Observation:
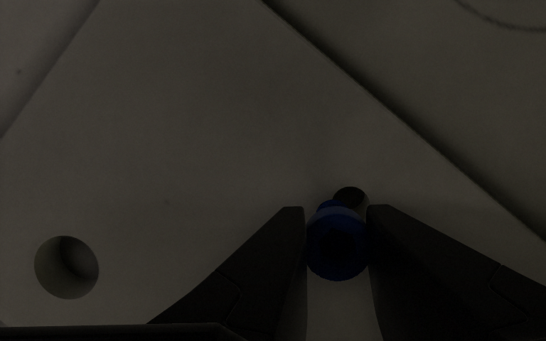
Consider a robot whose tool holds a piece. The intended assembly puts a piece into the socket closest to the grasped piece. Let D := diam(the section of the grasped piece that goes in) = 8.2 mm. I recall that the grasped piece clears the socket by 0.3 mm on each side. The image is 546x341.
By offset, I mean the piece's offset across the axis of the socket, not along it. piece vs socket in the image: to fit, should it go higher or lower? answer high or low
high
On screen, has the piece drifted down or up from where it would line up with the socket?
Down
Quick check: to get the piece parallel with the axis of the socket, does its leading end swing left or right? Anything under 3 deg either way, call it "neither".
neither
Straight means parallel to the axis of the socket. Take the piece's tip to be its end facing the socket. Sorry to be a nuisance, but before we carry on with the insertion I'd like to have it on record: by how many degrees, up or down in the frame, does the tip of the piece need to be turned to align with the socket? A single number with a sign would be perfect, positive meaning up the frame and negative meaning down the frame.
+3°
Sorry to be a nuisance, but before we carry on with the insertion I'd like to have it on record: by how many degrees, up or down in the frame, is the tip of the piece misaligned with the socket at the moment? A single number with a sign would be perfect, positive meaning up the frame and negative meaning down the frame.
-3°
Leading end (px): [333, 216]
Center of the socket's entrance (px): [350, 205]
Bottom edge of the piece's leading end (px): [332, 233]
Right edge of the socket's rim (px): [369, 205]
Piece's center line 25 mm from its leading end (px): [336, 243]
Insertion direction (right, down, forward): [0.09, -0.17, 0.98]
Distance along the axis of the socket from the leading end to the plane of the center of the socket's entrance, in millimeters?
Can't tell exactly from nearly end-on: probably 0 to 14 mm. A side view would help.
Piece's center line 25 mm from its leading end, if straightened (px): [335, 249]
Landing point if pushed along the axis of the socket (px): [332, 214]
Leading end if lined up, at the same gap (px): [350, 207]
